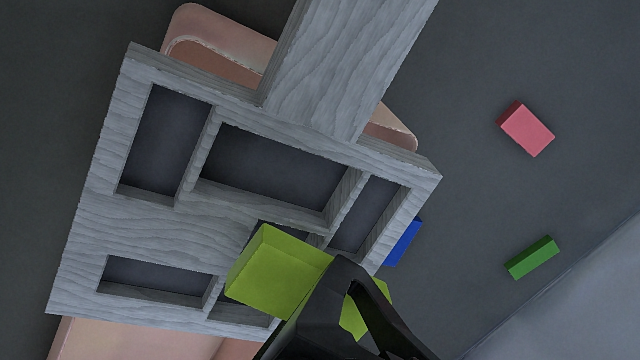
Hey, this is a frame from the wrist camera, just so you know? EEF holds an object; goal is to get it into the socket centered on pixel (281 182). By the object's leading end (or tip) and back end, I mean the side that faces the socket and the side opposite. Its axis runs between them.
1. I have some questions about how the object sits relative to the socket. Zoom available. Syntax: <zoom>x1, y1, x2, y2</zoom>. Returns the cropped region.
<zoom>160, 0, 520, 360</zoom>
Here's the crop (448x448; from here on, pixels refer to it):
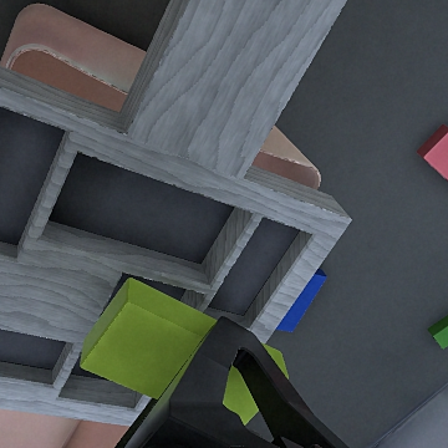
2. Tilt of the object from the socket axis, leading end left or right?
Right
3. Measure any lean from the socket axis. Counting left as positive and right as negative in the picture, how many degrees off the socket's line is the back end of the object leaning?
8°
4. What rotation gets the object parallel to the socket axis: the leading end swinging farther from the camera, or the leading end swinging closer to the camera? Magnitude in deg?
6° closer
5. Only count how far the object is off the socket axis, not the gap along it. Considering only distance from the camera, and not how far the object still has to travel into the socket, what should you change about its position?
Move it closer to the camera
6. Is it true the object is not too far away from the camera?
No
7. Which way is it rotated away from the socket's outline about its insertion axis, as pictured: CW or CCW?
CW
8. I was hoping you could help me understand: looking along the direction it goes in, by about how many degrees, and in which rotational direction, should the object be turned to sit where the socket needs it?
7° counterclockwise
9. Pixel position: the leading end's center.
(184,345)
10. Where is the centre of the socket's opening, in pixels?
(151,227)
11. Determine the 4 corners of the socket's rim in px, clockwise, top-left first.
(78,150), (256,214), (210,288), (38,241)
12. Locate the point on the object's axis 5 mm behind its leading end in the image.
(185,356)
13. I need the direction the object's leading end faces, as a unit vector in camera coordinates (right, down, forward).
[-0.07, -0.48, 0.87]
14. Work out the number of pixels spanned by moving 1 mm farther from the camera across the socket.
2.6
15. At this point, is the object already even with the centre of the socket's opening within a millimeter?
No
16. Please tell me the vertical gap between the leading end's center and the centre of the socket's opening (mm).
19.9
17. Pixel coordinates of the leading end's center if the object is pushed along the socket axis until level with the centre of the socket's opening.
(172,305)
